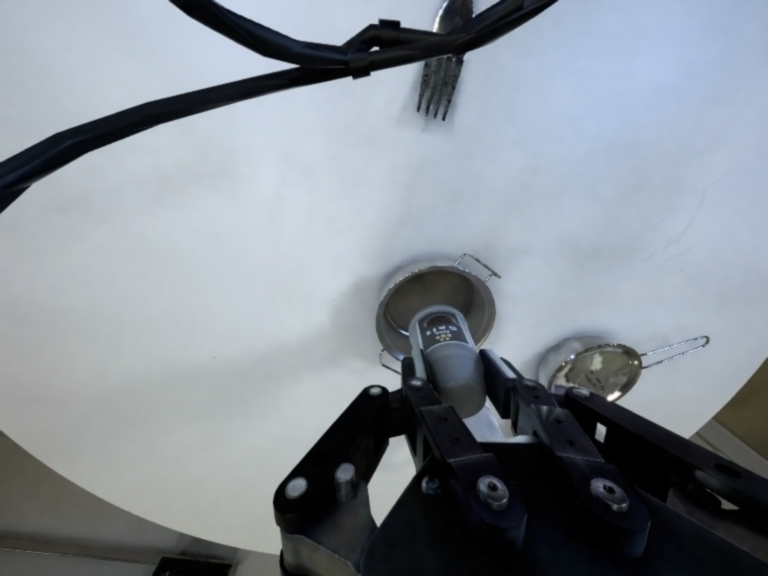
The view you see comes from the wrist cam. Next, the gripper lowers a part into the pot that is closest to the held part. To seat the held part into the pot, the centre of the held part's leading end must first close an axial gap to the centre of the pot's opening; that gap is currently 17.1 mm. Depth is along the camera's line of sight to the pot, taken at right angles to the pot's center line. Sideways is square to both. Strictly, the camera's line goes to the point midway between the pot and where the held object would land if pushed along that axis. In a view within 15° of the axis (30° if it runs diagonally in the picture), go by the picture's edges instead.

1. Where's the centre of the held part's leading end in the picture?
(437,330)
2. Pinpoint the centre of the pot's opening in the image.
(435,322)
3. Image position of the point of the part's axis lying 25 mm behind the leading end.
(443,349)
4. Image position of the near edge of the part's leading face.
(427,305)
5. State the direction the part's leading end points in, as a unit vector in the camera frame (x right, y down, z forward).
[0.02, -0.38, 0.93]
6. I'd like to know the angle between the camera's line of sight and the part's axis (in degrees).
33
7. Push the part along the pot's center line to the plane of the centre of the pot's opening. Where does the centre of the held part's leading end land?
(432,318)
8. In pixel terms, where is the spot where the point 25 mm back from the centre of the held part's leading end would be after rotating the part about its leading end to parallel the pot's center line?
(445,351)
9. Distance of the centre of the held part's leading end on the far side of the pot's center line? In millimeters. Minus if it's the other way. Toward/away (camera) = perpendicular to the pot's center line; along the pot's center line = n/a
-4.9
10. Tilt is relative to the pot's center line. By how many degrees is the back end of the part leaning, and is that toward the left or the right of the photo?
2°, toward the left.
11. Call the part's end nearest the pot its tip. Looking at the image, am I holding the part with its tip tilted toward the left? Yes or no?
No
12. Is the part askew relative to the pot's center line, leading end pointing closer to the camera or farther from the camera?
farther
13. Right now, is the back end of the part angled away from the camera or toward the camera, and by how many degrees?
Toward the camera, 5 degrees
